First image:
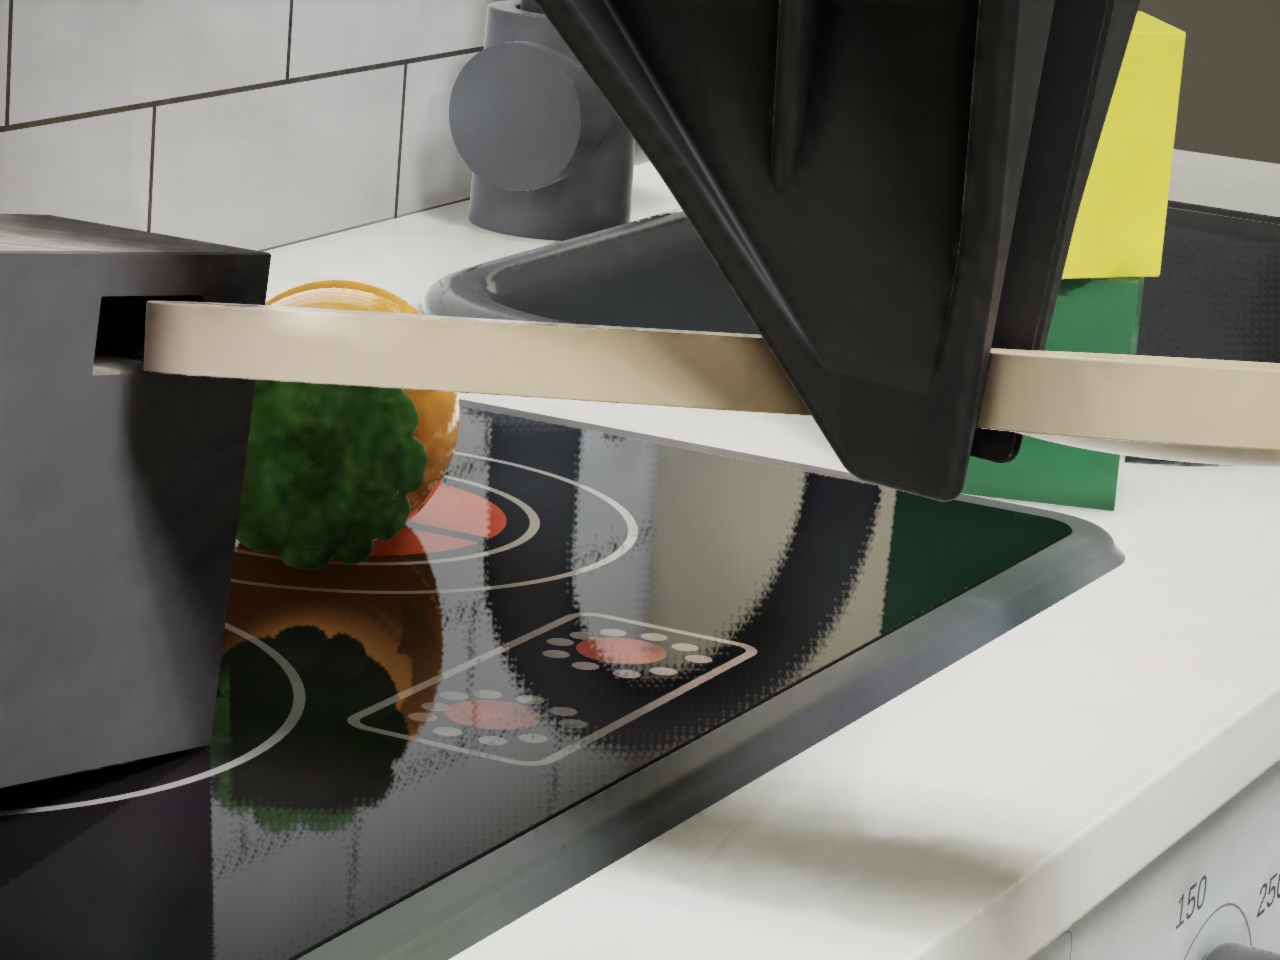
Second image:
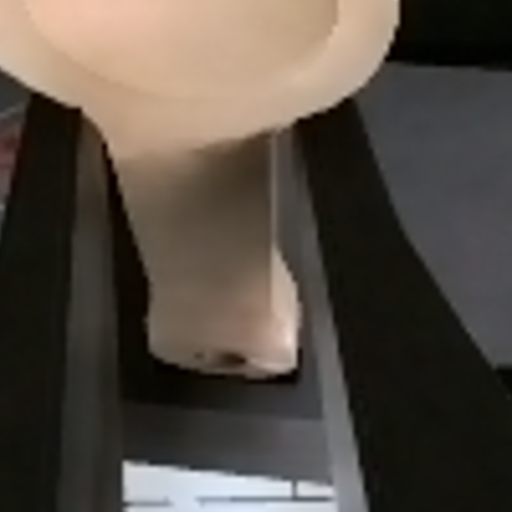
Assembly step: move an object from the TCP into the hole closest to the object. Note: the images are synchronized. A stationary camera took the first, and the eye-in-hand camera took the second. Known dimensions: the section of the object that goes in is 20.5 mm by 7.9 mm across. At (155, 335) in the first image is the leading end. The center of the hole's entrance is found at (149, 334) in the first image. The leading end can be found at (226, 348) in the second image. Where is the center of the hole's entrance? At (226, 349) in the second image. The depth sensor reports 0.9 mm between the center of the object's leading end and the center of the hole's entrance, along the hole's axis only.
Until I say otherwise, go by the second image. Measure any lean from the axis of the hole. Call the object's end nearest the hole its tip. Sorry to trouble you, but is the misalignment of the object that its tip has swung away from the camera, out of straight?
Yes
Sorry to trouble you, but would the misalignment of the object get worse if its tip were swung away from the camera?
Yes
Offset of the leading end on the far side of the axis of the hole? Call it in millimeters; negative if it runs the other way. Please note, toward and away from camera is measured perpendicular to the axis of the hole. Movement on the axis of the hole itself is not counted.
-0.1
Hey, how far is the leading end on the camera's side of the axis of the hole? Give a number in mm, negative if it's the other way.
0.1
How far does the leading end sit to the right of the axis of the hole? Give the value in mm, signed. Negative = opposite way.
0.1
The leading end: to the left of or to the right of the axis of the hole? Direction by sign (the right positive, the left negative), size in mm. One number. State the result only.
0.1
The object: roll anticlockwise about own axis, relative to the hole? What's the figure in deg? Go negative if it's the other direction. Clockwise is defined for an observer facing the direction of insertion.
-1
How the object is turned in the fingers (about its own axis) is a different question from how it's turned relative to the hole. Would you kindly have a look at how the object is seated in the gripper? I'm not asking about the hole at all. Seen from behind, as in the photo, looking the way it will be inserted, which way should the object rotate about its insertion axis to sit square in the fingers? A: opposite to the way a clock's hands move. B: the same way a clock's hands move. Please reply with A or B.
A
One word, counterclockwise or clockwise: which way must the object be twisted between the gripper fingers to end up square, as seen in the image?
counterclockwise
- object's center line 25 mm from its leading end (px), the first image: (351, 347)
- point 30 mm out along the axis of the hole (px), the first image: (374, 376)
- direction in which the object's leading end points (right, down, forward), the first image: [-0.93, -0.07, 0.36]
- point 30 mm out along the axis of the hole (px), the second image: (236, 273)
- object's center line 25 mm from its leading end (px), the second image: (221, 301)
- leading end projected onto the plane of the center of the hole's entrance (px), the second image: (226, 350)
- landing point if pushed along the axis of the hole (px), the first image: (148, 333)
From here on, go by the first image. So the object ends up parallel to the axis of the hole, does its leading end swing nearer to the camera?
no
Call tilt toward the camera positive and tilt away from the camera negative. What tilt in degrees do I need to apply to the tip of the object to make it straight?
-3°
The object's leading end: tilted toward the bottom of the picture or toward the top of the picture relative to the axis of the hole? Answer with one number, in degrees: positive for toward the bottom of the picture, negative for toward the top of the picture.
6
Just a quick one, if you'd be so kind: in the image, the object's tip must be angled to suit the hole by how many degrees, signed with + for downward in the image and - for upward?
-6°
